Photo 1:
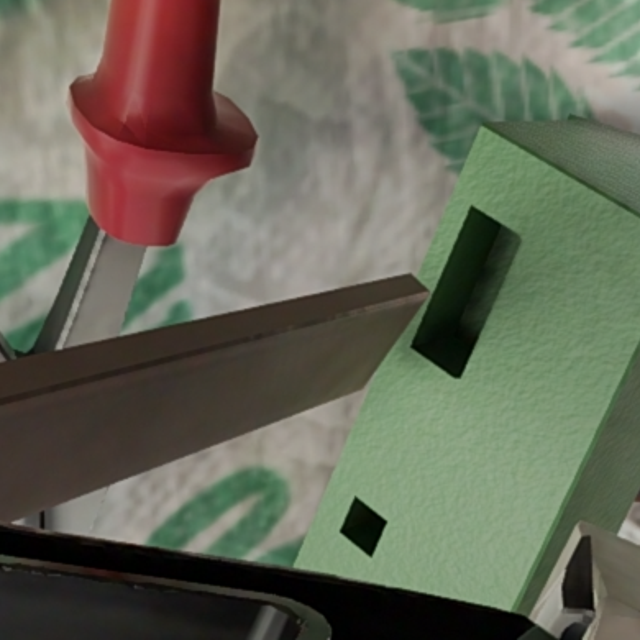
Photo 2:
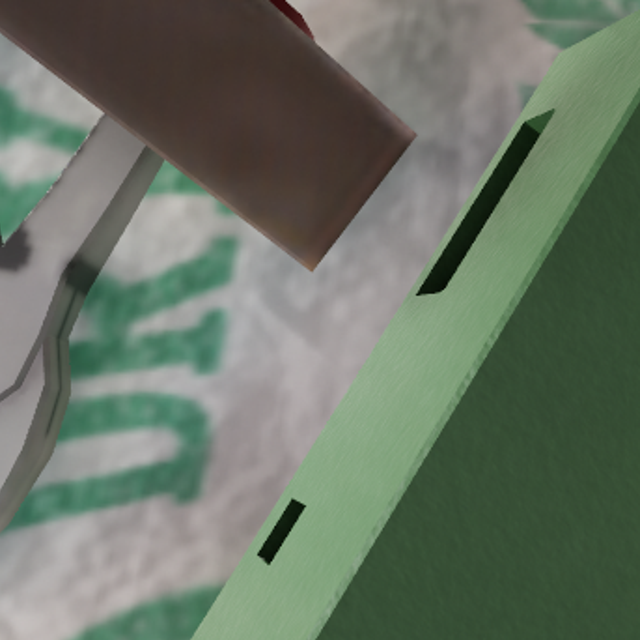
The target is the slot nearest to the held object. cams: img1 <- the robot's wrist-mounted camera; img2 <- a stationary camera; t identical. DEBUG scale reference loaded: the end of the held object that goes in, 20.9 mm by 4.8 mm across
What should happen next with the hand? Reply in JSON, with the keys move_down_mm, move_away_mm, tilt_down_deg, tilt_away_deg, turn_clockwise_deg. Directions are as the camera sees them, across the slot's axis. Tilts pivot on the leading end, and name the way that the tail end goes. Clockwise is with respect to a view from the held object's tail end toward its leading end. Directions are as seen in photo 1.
{"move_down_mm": -3.3, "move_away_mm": -8.3, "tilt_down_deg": -2, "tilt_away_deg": 6, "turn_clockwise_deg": -11}

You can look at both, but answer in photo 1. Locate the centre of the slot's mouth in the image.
(465, 293)

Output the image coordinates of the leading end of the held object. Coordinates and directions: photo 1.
(387, 332)

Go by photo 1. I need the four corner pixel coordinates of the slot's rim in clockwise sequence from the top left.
(471, 204), (523, 237), (459, 382), (409, 347)

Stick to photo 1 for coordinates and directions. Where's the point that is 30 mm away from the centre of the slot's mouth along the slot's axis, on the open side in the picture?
(356, 316)

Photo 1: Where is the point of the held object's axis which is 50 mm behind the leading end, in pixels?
(200, 389)

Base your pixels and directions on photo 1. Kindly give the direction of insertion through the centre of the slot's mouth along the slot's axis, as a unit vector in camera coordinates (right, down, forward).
[0.55, -0.01, 0.83]

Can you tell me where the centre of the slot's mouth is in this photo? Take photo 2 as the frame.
(485, 202)

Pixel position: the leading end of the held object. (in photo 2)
(363, 203)

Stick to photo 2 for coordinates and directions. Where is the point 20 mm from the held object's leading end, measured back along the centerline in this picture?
(229, 92)

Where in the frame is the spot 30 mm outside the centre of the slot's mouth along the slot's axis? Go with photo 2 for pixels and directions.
(278, 49)

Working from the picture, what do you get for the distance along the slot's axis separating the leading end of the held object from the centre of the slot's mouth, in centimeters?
1.17 cm

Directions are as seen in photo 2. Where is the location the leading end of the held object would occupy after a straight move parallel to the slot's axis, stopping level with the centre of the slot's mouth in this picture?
(441, 258)

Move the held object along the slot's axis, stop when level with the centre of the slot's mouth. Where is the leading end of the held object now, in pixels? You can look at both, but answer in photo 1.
(427, 322)

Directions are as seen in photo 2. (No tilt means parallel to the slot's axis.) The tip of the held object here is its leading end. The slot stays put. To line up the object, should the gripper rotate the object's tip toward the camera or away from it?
Rotate the tip 5° toward the camera.
